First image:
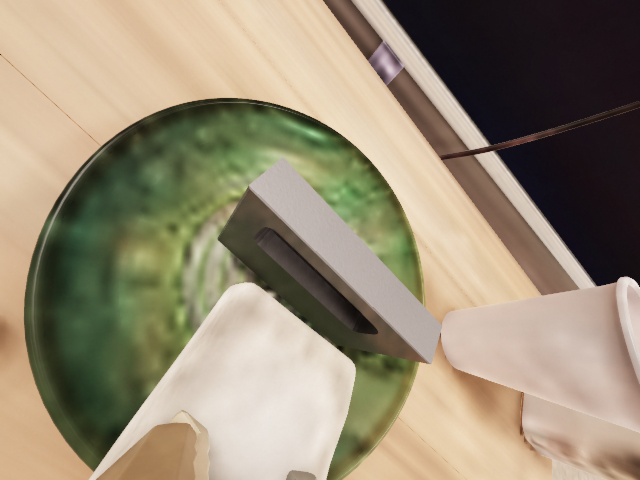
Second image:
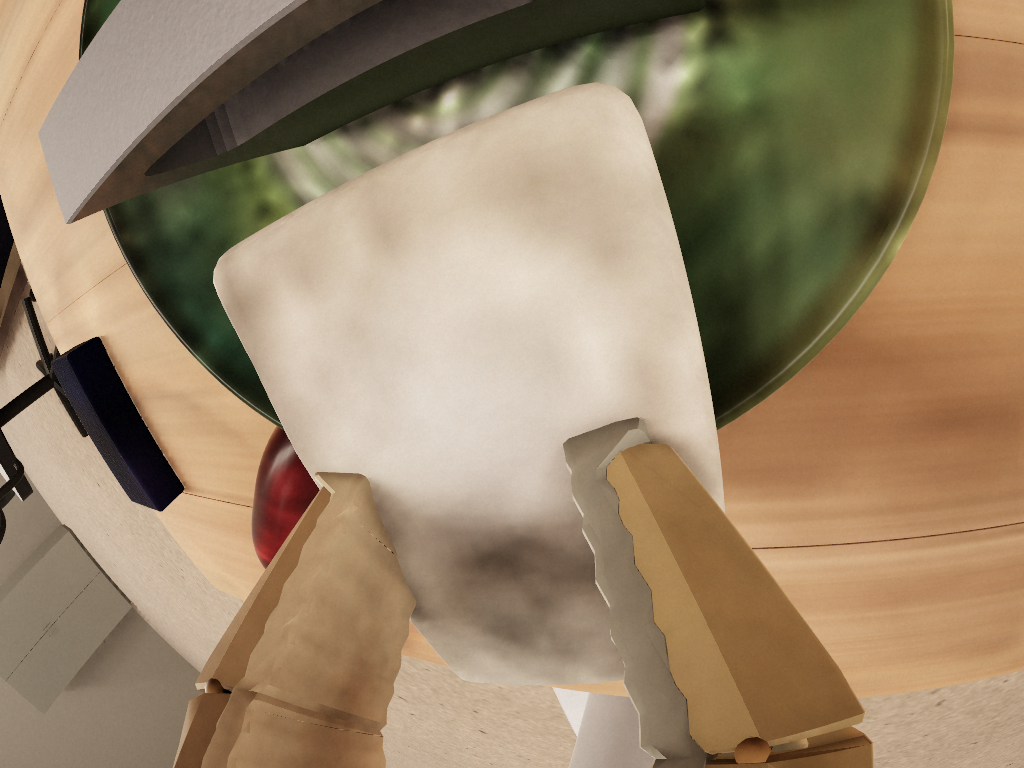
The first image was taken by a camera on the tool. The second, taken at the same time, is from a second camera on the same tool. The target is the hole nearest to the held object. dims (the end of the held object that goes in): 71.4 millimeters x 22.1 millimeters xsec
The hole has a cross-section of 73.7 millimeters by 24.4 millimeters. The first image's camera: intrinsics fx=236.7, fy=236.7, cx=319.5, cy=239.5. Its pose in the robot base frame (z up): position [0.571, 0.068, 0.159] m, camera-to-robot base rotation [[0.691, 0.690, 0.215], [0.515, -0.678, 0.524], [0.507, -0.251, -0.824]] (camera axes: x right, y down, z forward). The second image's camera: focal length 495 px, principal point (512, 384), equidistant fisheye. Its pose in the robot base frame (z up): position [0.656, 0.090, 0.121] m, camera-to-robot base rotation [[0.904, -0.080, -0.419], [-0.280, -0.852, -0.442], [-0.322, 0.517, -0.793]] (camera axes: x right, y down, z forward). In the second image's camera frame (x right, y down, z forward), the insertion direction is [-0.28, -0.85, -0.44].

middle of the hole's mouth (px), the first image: (316, 286)
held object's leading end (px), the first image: (301, 325)
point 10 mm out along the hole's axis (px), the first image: (305, 303)
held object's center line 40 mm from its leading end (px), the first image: (250, 429)
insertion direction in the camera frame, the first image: [0.52, -0.68, 0.52]
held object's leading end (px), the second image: (388, 165)
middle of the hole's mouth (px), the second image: (310, 77)
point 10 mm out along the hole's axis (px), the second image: (330, 136)
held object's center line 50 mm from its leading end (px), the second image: (503, 453)
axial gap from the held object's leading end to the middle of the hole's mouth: 17.3 mm
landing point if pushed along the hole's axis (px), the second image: (353, 60)
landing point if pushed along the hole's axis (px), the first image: (321, 294)
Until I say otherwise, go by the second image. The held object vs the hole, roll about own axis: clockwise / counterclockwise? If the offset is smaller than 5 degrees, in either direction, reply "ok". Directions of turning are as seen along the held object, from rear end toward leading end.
clockwise
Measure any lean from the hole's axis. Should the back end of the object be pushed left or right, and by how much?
Left, 2°
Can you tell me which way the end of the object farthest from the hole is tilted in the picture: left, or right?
Right
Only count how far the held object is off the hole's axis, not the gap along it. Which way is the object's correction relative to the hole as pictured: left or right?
Left
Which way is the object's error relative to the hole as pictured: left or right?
Right
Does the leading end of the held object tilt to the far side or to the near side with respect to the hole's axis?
far side
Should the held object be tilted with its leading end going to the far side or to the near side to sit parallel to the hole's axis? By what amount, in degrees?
near side, 7 degrees
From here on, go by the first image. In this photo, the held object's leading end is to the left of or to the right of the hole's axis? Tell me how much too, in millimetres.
right, 3.9 mm
